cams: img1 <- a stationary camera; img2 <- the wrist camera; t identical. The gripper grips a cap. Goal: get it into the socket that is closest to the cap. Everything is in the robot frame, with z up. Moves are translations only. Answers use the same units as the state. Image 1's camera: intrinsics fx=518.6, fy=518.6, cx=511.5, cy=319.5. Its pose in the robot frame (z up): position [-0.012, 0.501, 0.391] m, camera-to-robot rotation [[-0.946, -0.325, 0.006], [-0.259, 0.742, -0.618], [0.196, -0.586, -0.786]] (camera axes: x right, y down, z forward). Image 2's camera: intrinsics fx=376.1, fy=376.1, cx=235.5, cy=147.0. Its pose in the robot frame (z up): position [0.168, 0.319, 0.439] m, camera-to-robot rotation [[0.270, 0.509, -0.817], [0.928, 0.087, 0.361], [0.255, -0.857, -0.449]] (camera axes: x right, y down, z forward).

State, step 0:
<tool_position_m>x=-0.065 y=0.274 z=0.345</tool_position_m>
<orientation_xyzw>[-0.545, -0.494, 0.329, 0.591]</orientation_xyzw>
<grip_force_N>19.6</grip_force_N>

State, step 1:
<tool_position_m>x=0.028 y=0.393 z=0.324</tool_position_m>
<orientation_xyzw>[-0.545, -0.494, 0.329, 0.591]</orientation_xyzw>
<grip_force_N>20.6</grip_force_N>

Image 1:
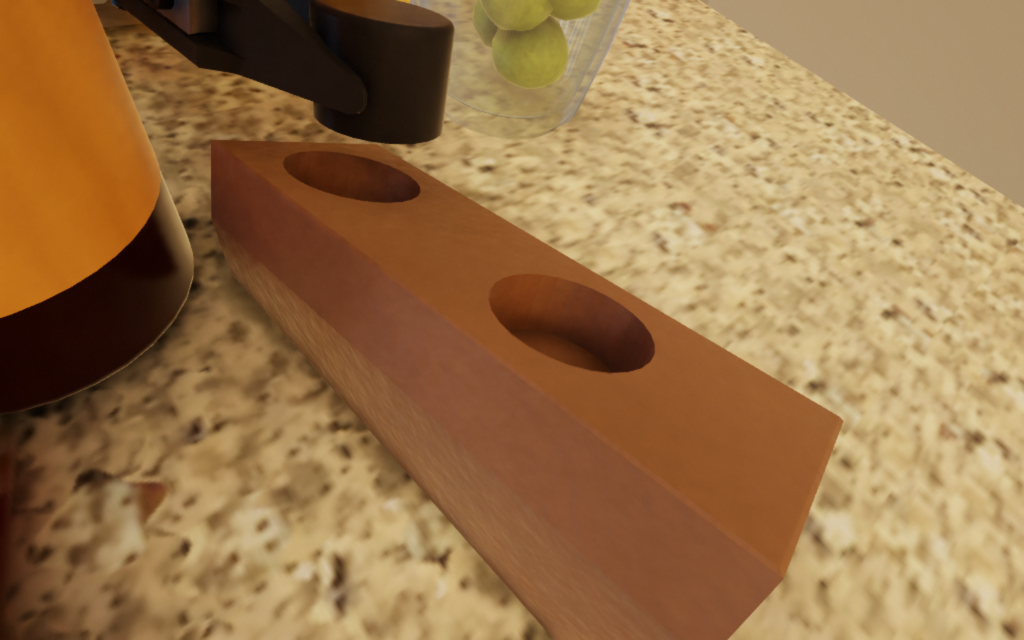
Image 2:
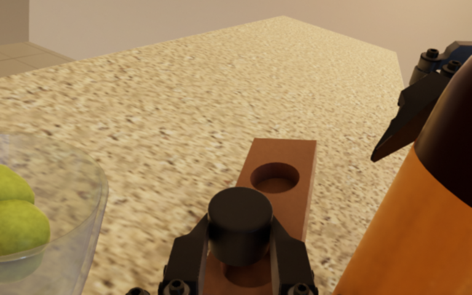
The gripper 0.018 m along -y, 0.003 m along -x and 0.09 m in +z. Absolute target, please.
x=0.025 y=0.375 z=0.414

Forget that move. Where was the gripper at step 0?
x=-0.065 y=0.274 z=0.345

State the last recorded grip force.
20.6 N

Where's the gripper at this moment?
x=0.028 y=0.393 z=0.324

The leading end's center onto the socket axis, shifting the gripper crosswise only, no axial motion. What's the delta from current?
x=0.002 y=0.004 z=0.002
